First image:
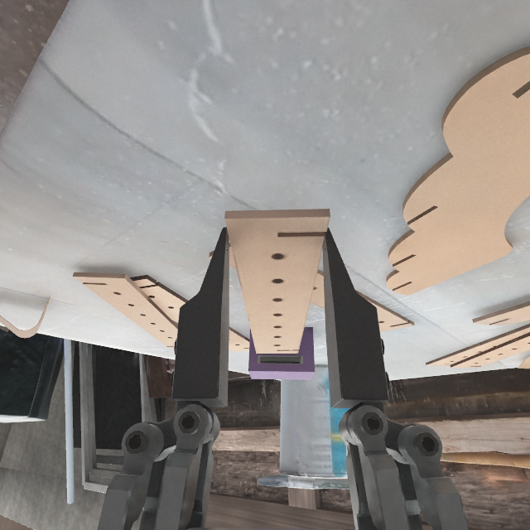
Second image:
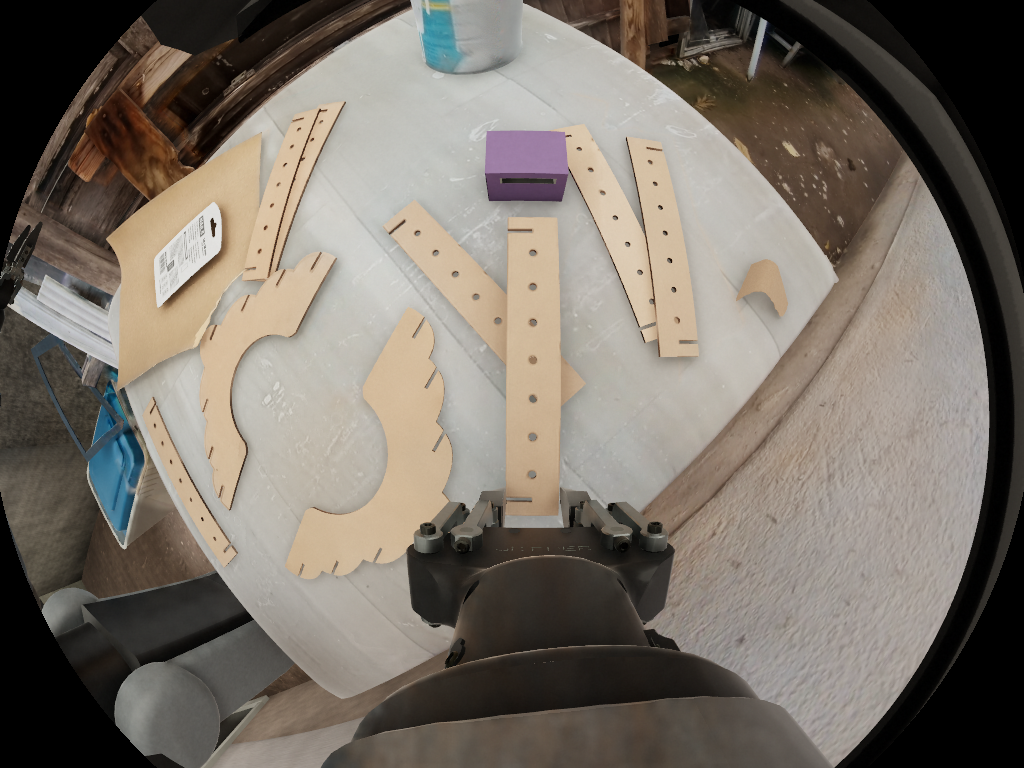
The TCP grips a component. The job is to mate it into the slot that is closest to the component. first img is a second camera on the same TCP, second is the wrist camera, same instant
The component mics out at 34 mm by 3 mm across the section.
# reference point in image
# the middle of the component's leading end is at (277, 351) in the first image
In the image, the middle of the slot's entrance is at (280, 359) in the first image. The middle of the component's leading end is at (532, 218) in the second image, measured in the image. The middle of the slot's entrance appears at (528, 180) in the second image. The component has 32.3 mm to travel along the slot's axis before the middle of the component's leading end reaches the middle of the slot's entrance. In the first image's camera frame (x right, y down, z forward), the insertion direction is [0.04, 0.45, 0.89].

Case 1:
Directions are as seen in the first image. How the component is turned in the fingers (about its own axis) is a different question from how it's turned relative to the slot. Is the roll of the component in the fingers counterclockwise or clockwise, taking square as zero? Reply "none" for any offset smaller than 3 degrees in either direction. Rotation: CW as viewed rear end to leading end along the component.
none
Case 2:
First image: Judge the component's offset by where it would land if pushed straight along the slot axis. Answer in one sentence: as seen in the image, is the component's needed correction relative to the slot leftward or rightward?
Its needed correction is rightward.
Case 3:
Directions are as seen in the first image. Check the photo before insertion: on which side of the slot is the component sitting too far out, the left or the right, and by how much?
The left, 2.4 mm
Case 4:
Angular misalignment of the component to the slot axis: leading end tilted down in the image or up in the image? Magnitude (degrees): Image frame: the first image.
1 degree up
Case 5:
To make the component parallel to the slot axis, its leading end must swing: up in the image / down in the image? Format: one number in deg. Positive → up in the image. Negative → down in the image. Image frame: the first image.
-1
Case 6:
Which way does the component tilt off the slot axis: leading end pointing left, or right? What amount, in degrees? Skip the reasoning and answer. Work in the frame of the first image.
0 degrees
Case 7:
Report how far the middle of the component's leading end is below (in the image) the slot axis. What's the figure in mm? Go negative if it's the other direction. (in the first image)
0.4
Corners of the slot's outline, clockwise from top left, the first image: (259, 355), (301, 356), (301, 363), (259, 363)
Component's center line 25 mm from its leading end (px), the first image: (277, 344)
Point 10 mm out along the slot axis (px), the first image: (280, 357)
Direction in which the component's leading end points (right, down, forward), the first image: [0.03, 0.44, 0.90]
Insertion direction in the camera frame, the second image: [0.00, -1.00, 0.03]
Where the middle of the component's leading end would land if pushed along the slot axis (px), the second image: (531, 180)
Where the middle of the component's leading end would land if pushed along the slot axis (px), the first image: (277, 360)
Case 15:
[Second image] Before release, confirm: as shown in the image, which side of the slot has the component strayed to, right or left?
Right
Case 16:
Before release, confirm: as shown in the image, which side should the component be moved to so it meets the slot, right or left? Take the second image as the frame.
Left
